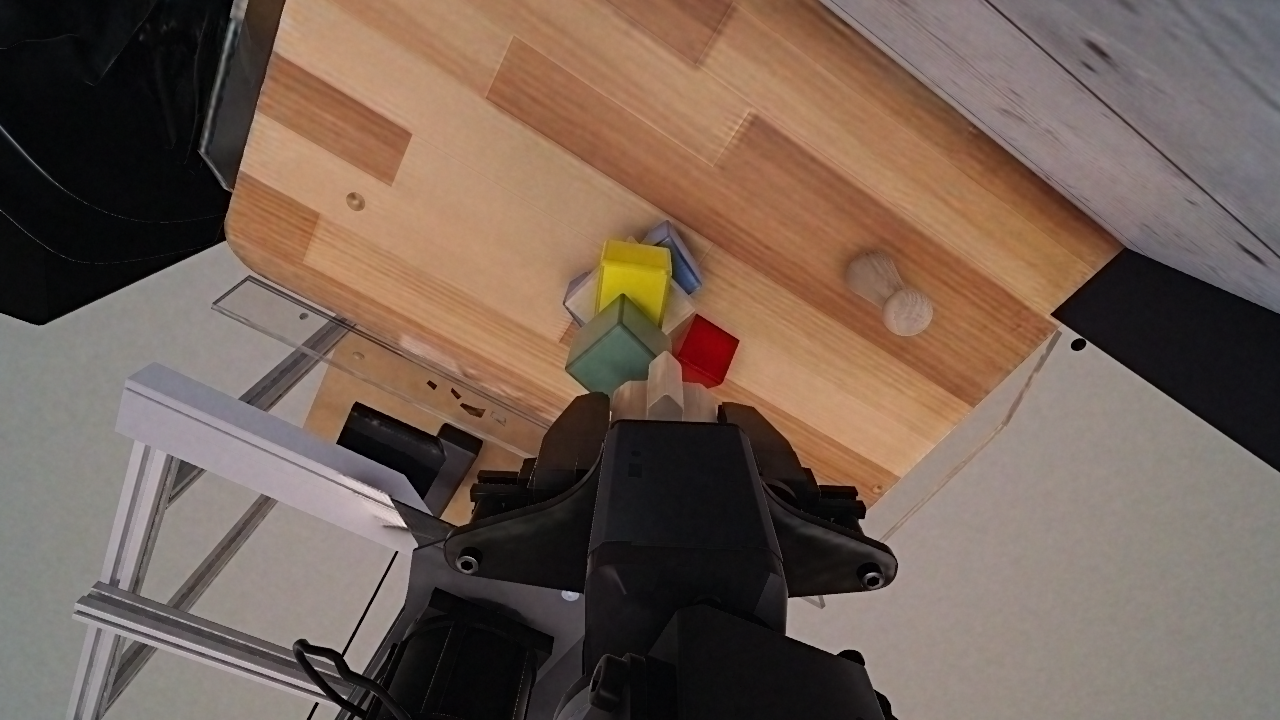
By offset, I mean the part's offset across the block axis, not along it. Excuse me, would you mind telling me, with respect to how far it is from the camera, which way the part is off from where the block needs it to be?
Too near the camera

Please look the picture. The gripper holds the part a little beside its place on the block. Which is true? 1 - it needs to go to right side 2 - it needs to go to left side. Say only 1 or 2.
2
